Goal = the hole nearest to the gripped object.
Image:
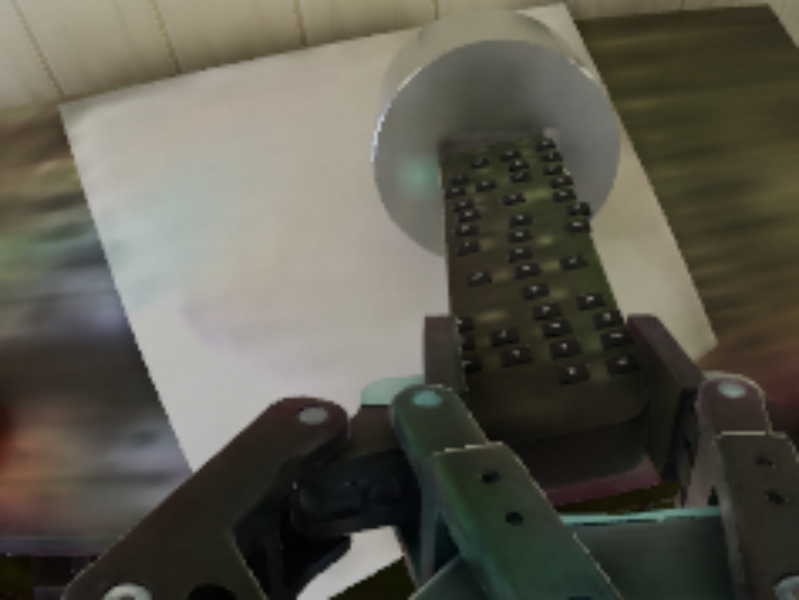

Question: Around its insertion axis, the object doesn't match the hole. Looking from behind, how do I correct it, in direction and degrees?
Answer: Clockwise by 10°
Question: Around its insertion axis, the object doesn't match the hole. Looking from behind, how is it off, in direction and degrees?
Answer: Counter-clockwise by 10°
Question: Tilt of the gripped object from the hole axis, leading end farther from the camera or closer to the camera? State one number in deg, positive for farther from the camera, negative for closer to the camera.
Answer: +1
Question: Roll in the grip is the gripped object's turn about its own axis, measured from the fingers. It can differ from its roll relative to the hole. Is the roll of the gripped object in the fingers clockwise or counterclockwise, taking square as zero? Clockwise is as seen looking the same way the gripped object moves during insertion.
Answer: Counterclockwise
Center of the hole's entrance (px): (498, 161)
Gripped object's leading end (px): (499, 164)
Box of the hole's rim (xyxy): [436, 128, 559, 193]
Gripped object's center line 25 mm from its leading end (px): (506, 196)
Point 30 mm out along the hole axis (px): (509, 200)
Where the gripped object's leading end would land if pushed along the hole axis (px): (498, 161)
